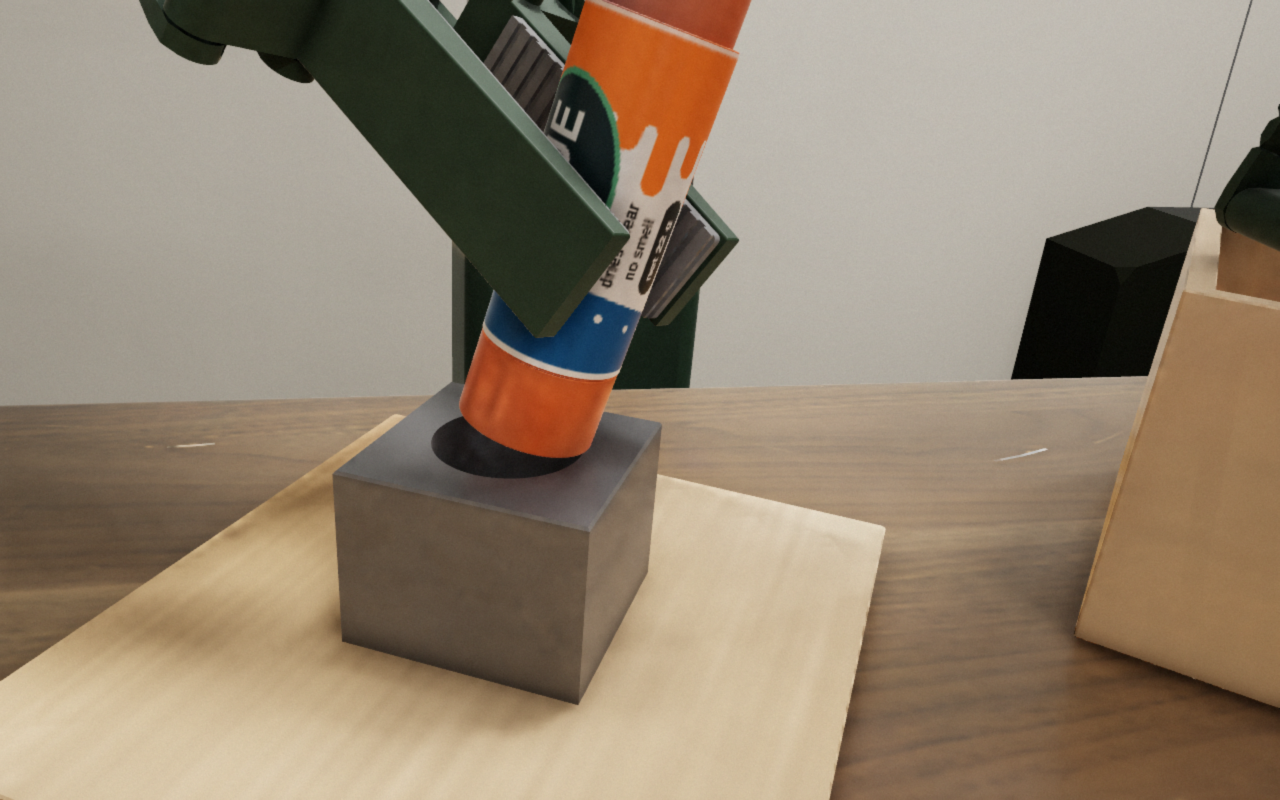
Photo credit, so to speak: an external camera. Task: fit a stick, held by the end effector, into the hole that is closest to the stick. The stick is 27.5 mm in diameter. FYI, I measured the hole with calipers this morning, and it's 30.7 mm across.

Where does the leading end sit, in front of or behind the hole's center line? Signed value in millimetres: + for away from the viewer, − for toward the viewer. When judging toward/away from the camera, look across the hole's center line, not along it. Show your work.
Leading end at (525, 422), hole at (508, 441)
Gap along the axis ≈ 5.5 mm
Pushed straight in, it lands at (524, 447)
Its miss has a component of 5.1 px toward the viewer
Scale that way ≈ 2.24 px/mm
Offset = 5.1 / 2.24 = 2.3 mm
Final answer: -2.3
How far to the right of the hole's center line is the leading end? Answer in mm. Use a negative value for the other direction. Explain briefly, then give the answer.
Leading end at (525, 422), hole at (508, 441)
Gap along the axis ≈ 5.5 mm
Pushed straight in, it lands at (524, 447)
Its miss has a component of 16.4 px to the right
Scale that way ≈ 5.02 px/mm
Offset = 16.4 / 5.02 = 3.3 mm
Final answer: 3.3
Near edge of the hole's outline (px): (507, 478)
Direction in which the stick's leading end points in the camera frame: [-0.34, 0.87, 0.35]
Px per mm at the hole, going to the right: 5.0
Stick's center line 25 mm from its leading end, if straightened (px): (529, 301)
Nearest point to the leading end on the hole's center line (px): (509, 417)
